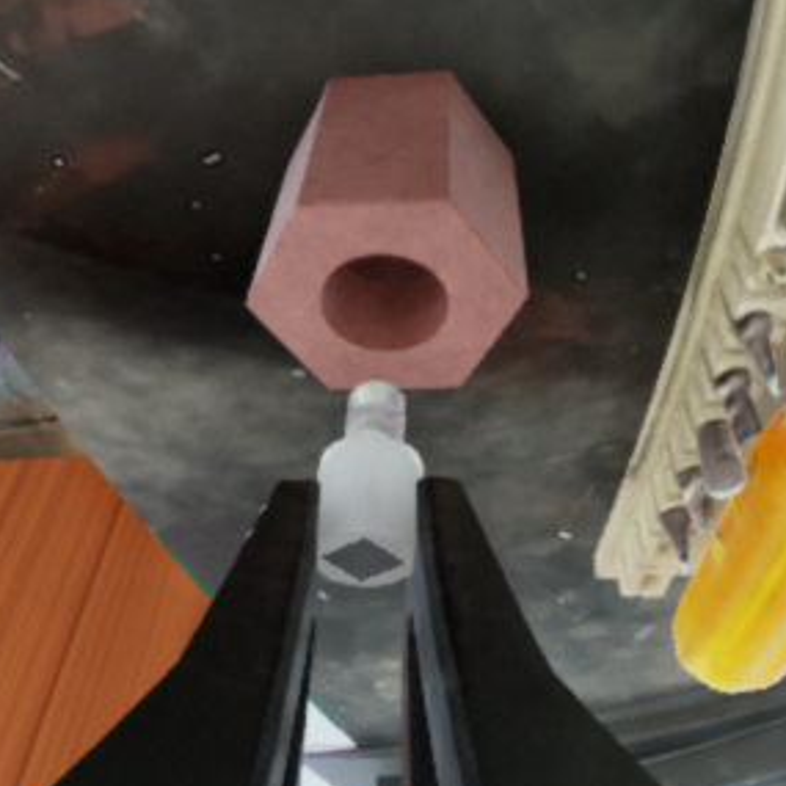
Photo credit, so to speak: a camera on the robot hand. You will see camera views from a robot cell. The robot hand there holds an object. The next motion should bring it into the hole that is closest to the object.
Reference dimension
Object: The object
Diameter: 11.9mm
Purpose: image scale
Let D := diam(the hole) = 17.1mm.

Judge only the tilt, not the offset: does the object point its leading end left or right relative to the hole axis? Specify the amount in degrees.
1° left
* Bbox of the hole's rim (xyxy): [319, 254, 449, 351]
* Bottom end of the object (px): [377, 398]
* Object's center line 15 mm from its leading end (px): [369, 490]
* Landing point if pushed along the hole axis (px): [384, 337]
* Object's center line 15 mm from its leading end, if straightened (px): [366, 491]
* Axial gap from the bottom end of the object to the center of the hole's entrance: 11.6 mm
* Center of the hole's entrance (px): [384, 305]

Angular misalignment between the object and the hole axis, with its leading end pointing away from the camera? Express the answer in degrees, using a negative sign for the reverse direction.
1

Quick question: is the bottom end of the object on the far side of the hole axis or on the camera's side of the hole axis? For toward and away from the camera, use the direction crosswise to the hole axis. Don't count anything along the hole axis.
Far side
